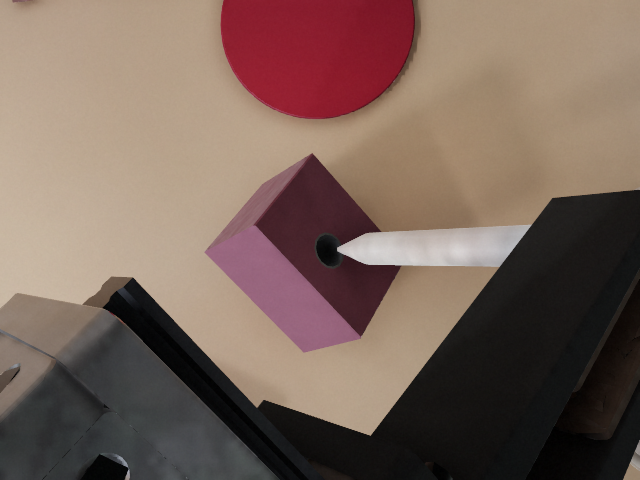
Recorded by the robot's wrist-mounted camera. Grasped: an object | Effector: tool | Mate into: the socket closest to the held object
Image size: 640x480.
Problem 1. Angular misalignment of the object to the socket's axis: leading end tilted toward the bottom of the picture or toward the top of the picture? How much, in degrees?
12° up
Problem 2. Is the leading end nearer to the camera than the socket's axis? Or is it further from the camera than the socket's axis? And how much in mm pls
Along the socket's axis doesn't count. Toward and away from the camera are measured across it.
3 mm further
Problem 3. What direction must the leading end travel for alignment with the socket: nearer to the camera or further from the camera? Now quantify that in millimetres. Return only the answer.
3 mm nearer
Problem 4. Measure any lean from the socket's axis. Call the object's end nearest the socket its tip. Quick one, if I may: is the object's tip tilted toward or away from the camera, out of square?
Away
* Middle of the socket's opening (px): [329, 250]
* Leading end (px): [337, 249]
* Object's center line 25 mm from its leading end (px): [384, 248]
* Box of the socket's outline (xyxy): [316, 234, 342, 266]
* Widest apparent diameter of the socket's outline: 33 px
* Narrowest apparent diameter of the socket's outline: 24 px
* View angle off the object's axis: 36°
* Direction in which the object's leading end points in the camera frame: [-0.56, 0.02, 0.83]
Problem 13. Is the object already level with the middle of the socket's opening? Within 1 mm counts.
Yes
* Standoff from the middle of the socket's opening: 1 mm
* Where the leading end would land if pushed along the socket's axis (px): [336, 250]
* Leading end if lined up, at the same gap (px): [330, 249]
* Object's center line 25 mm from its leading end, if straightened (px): [387, 228]
